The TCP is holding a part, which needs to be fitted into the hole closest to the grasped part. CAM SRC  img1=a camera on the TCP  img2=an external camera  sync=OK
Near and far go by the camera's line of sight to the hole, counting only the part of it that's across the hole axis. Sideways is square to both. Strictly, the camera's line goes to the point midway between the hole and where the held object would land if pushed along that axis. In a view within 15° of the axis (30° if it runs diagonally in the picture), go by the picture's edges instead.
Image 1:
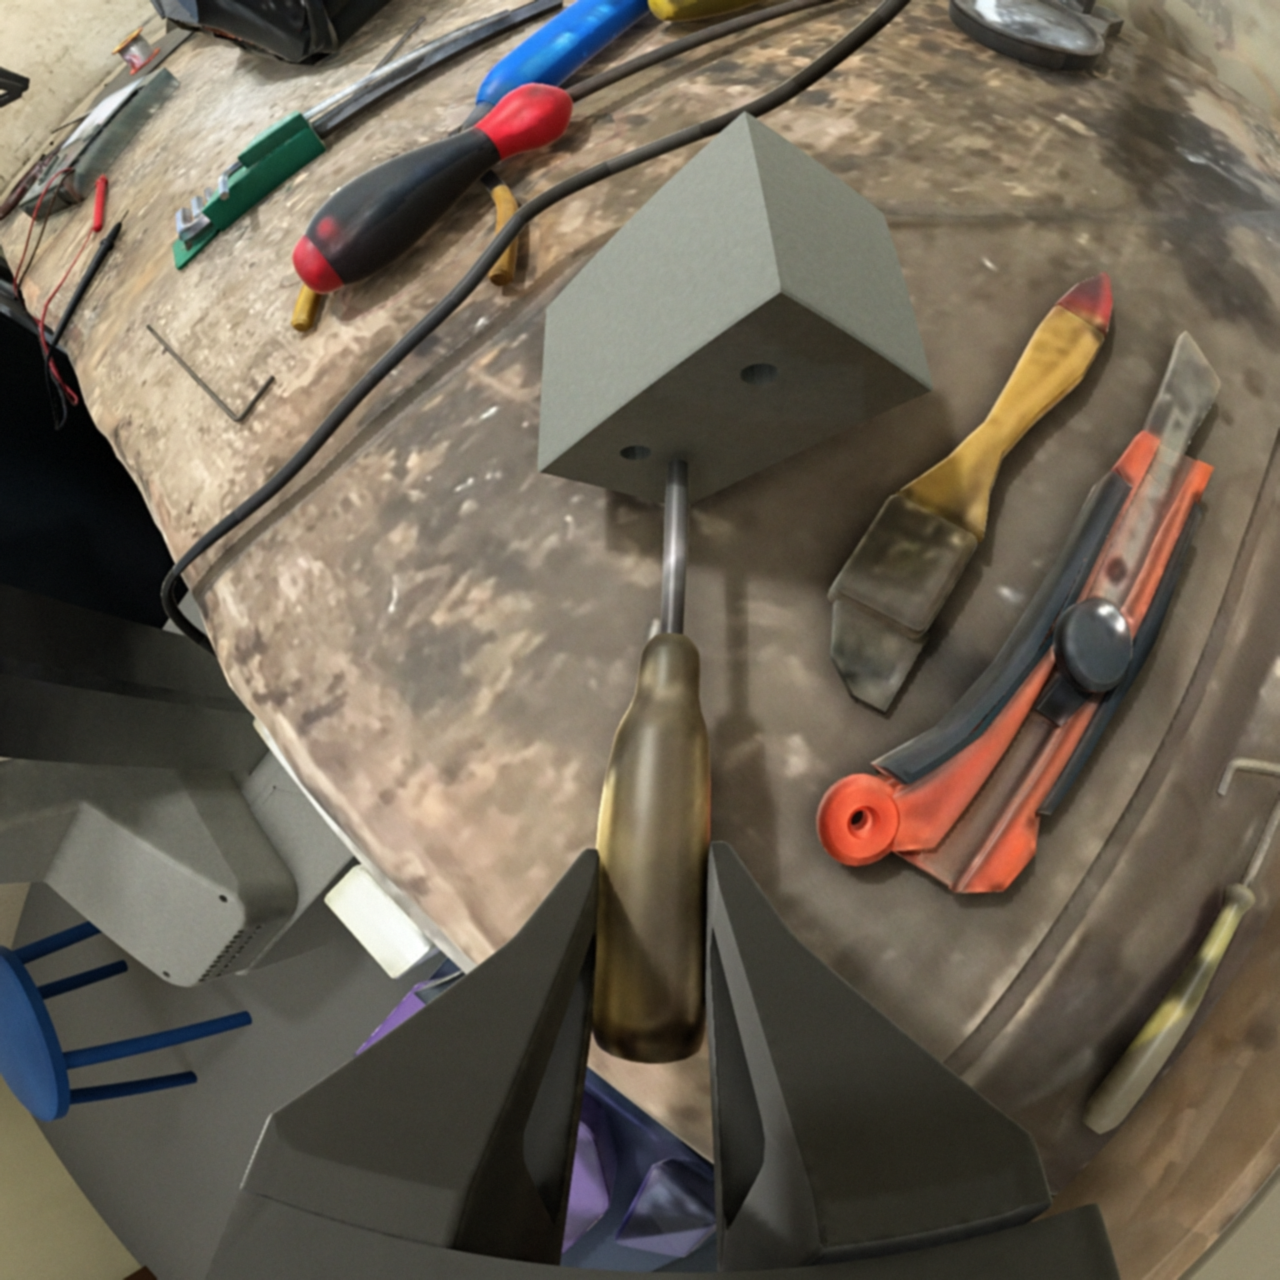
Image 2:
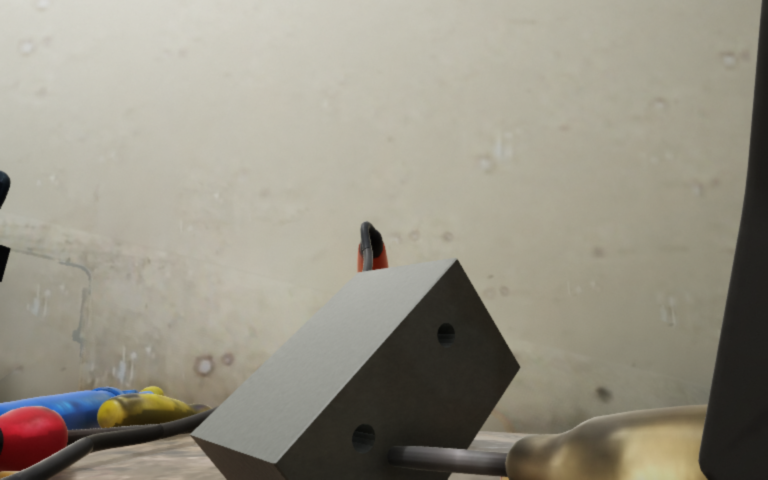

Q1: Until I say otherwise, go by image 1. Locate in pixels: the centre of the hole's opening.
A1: (635, 452)
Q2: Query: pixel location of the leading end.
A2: (678, 461)
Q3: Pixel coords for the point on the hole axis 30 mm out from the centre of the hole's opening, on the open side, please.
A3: (638, 596)
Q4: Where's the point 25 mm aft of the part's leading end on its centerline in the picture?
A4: (675, 574)
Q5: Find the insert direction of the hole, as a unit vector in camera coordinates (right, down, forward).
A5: [-0.02, -0.98, 0.19]
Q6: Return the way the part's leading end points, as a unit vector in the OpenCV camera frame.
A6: [0.04, -0.96, 0.28]
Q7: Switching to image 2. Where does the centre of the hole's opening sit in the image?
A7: (363, 438)
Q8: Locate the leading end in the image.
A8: (392, 455)
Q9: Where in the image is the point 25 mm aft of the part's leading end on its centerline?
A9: (470, 461)
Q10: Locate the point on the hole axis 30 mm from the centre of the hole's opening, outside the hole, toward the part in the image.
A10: (461, 459)
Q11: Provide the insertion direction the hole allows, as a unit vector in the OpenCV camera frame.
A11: [-0.63, 0.13, 0.77]
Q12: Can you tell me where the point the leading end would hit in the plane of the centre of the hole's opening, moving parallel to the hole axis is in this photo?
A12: (390, 455)
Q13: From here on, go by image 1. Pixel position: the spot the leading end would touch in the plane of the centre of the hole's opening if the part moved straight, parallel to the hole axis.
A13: (677, 458)
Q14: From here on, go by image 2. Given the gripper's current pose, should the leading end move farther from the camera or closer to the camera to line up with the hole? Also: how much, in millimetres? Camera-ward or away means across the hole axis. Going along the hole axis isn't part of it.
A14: 8.7 mm closer
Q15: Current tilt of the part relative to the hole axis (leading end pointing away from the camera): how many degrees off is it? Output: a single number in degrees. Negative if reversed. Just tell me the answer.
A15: 4
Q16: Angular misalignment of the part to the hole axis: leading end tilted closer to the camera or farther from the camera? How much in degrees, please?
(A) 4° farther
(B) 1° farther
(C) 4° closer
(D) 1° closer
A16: A
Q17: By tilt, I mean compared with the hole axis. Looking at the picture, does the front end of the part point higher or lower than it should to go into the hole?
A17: lower
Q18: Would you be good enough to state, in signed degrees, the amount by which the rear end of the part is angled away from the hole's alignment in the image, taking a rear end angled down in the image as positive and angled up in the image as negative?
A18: -5°
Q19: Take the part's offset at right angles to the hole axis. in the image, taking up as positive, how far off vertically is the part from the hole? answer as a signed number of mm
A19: -2.3 mm
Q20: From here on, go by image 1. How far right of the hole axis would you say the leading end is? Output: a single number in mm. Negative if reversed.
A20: 8.5
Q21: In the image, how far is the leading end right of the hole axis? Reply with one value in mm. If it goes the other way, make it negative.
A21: 8.5
